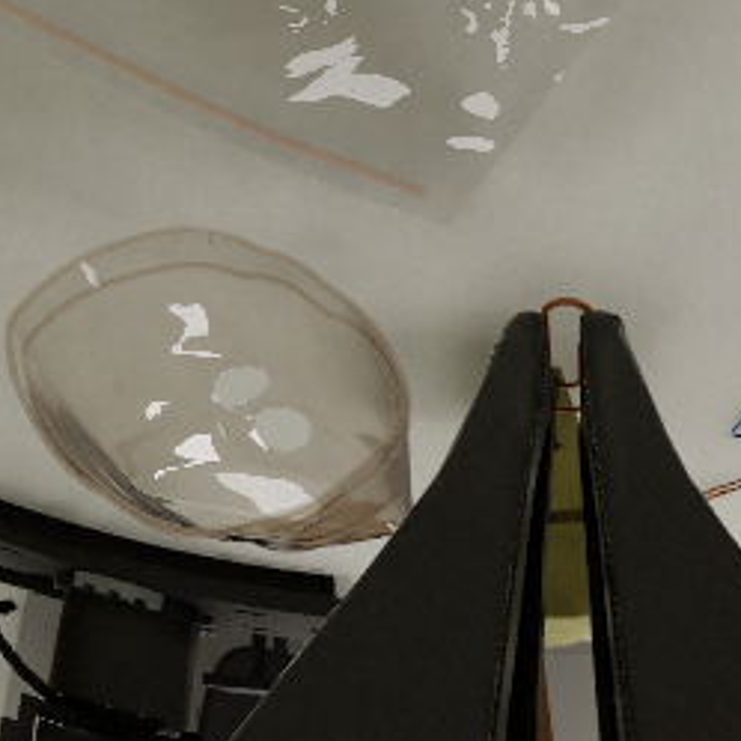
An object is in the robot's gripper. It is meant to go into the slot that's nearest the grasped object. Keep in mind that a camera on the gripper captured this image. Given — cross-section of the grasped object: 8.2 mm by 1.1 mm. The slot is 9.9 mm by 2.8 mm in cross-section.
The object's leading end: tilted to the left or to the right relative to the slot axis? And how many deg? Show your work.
Leading end at (566, 412)
30 mm back along its center line: (563, 305)
If it were straight, that would be at (591, 303)
The difference has a component of 27.1 px to the left
At about 7.8 px/mm, that's 27.1 / 7.8 = 3.5 mm
Its rear end leans asin(3.5 / 30) = 7° that way, so its leading end points to the right
=> 7 degrees right

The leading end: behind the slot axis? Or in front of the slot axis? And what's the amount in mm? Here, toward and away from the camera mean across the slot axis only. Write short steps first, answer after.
Leading end at (566, 412), slot at (558, 516)
Gap along the axis ≈ 33.6 mm
Pushed straight in, it lands at (547, 489)
Its miss has a component of 24.0 px away from the viewer
Scale that way ≈ 4.51 px/mm
Offset = 24.0 / 4.51 = 5.3 mm
=> 5.3 mm behind

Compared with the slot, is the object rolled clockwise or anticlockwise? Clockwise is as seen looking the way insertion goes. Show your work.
Across its leading end, its midline runs from (546, 411) to (585, 412)
Matched to the slot, that would run from (546, 413) to (585, 410)
So it's rolled about 10° clockwise
=> clockwise

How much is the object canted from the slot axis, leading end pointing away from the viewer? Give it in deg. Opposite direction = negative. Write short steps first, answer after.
Leading end at (566, 412)
30 mm back along its center line: (563, 305)
If it were straight, that would be at (591, 303)
The difference has a component of 7.8 px toward the viewer
At about 6.02 px/mm, that's 7.8 / 6.02 = 1.3 mm
Its rear end leans asin(1.3 / 30) = 2° that way, so its leading end points away from the viewer
=> 2
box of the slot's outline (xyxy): [532, 509, 584, 524]
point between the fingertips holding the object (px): (564, 339)
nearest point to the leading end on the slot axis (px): (580, 444)
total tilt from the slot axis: 7 degrees
